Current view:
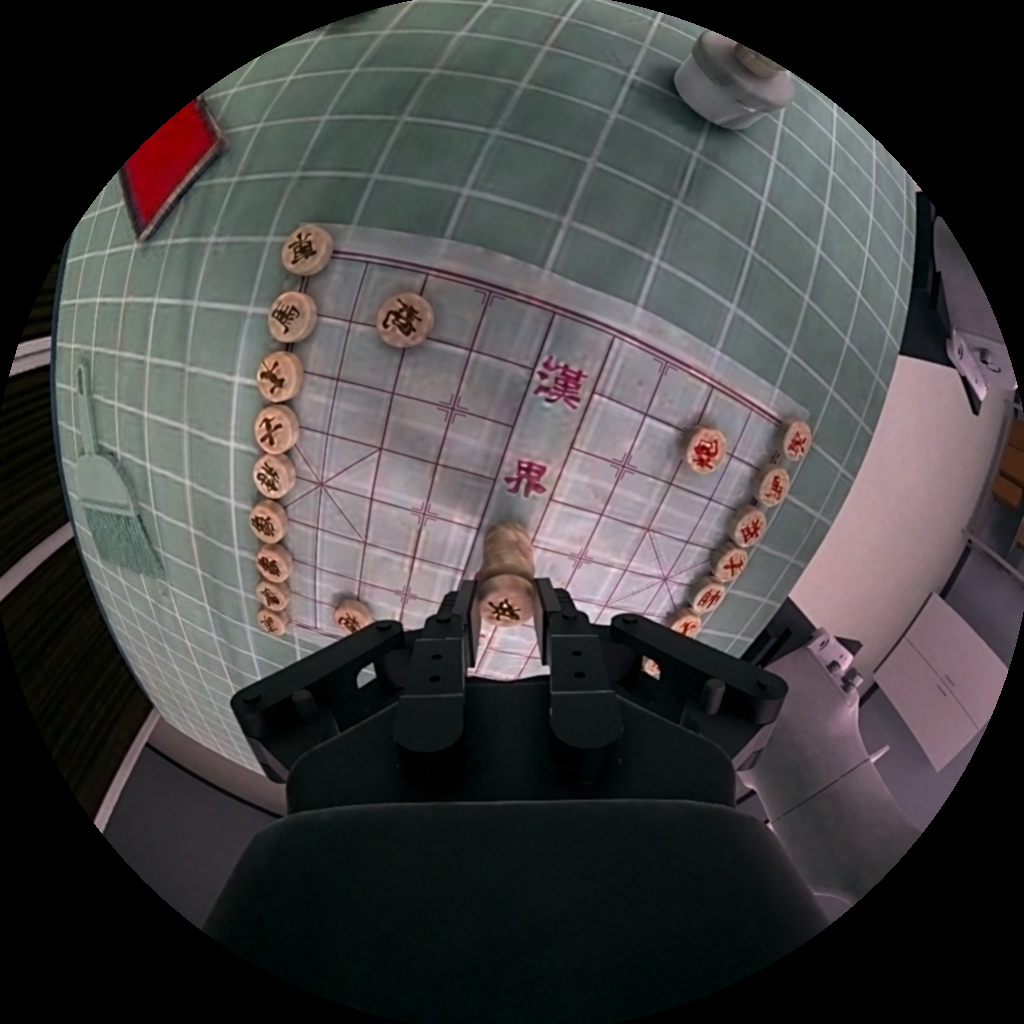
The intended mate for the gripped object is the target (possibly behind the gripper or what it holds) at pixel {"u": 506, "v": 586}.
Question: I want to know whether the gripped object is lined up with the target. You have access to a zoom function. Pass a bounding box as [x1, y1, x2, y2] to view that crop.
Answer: [450, 520, 550, 620]
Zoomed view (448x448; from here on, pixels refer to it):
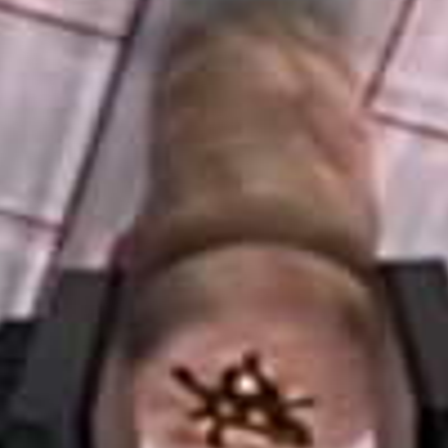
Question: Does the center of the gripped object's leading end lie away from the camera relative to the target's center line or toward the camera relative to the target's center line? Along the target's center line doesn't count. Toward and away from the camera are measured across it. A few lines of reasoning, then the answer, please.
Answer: Leading end at [253, 329], target at [253, 297]
Gap along the axis ≈ 2.1 mm
Pushed straight on, it lands at [253, 315]
Its miss has a component of 17.6 px away from the camera
Scale that way ≈ 7.91 px/mm
Offset = 17.6 / 7.91 = 2.2 mm
Answer: Away
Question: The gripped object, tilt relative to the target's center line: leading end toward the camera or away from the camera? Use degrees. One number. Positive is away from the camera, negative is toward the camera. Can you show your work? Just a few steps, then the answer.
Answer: Leading end at [253, 329]
10 mm back along its center line: [255, 405]
If it were straight, that would be at [255, 395]
The difference has a component of 11.0 px away from the camera
At about 7.94 px/mm, that's 11.0 / 7.94 = 1.4 mm
Its back end leans asin(1.4 / 10) = 8° that way, so its leading end points toward the camera
Answer: -8
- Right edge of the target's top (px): [379, 294]
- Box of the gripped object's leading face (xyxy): [127, 238, 380, 410]
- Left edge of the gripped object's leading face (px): [126, 331]
